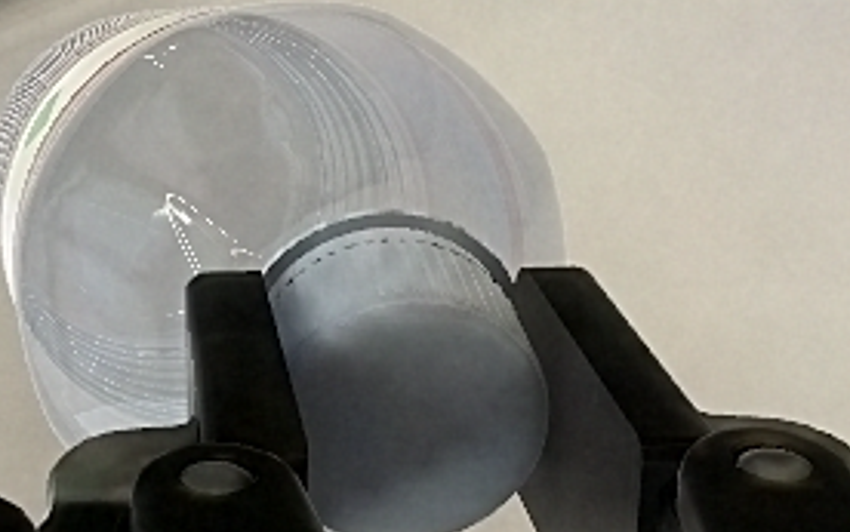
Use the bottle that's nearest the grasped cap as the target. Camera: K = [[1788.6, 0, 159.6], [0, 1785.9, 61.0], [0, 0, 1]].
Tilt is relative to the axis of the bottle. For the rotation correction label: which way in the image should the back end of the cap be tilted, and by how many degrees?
Right, 4°
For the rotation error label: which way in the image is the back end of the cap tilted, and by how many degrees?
Left, 4°
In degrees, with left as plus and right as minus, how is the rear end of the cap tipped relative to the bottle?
+4°
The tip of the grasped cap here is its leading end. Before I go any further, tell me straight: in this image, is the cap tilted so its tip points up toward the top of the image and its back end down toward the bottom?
Yes
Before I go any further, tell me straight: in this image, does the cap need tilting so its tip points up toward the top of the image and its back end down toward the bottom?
No
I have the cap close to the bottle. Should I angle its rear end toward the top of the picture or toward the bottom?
Top
